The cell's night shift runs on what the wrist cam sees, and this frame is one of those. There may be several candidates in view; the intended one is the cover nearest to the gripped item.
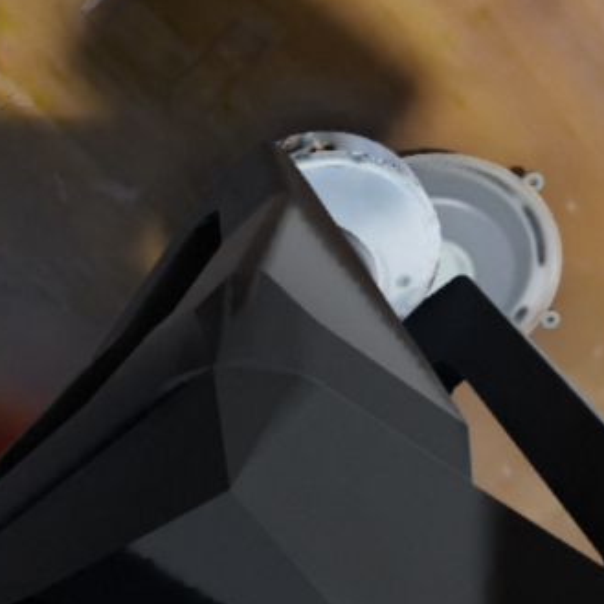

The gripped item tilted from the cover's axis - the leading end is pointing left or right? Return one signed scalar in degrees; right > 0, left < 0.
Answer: -7

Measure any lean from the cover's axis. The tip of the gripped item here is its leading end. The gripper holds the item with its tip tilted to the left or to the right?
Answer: The tip is tilted to the left.

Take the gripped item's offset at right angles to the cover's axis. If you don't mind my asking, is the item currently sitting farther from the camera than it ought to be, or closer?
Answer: closer

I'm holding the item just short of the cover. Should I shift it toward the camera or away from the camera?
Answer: I should shift it away from the camera.

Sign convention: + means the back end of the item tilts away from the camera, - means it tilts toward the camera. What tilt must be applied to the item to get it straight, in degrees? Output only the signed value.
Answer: -3

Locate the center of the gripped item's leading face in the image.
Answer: x=319, y=237

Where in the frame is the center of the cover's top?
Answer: x=430, y=281

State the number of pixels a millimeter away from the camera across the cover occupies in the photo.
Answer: 5.3

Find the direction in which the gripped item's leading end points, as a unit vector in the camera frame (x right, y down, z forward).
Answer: [-0.16, -0.51, 0.84]

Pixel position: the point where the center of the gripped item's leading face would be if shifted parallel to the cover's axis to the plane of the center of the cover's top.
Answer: x=319, y=226

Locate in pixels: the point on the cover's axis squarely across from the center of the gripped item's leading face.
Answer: x=433, y=293

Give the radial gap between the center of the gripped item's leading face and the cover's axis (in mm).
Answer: 20.8
